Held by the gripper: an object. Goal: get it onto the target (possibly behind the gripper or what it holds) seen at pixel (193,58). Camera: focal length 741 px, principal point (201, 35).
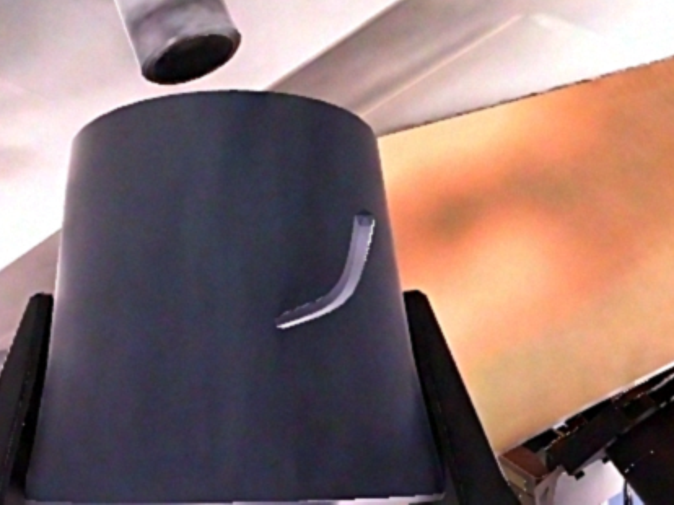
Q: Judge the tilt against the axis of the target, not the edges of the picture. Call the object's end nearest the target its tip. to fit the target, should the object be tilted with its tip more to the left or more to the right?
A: left
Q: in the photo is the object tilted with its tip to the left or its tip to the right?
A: right
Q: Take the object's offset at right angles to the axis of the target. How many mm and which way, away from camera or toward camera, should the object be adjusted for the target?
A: 11 mm toward the camera.
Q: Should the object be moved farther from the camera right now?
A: No
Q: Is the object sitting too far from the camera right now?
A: Yes
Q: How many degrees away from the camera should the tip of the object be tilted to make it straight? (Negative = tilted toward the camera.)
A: -5°
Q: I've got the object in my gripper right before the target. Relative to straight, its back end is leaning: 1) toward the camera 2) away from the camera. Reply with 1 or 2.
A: 1
